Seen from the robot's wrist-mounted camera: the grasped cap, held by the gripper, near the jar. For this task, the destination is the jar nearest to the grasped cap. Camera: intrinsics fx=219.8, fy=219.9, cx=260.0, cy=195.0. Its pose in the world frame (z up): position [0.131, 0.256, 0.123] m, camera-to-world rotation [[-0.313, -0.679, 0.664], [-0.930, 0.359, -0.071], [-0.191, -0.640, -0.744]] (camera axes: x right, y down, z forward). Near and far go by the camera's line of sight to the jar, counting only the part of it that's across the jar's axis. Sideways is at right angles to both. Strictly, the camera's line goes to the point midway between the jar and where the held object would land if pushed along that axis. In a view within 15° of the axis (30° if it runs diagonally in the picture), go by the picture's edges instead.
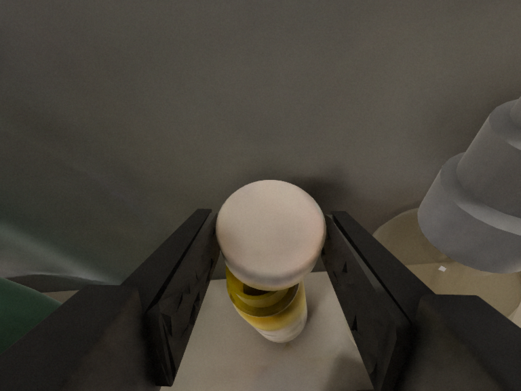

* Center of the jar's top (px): (256,265)
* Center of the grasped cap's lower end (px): (269,241)
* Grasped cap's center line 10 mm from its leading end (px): (270,226)
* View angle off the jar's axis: 26 deg
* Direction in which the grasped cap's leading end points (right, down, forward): [0.02, 0.59, 0.81]
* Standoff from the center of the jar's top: 18.7 mm
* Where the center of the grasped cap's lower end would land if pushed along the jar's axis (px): (277,264)
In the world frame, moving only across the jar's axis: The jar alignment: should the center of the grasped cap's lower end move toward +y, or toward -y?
+y
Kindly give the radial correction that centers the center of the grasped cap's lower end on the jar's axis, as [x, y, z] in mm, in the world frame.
[3.0, 7.7, 0.0]
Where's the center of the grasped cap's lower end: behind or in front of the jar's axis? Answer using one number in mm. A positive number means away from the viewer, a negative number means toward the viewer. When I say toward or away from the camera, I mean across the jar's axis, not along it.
-3.2
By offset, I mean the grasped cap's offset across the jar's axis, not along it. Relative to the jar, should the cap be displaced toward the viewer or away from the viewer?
Away from the viewer
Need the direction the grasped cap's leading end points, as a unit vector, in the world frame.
[0.13, 0.14, -0.98]
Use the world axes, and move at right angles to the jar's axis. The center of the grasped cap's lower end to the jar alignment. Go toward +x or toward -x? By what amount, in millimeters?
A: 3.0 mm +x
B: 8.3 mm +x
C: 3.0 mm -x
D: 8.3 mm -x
A
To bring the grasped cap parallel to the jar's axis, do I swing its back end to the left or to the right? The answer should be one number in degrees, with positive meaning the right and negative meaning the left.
-8
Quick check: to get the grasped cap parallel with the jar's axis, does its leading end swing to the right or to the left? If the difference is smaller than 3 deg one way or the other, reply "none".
Right
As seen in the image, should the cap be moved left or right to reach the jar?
Left
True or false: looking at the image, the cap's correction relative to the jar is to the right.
False
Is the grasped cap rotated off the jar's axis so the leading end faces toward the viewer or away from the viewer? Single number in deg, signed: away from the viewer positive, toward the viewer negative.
8
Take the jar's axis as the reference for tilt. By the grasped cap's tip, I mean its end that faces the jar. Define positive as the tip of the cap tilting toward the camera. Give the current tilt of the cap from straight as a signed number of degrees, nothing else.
-8
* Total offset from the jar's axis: 8.2 mm
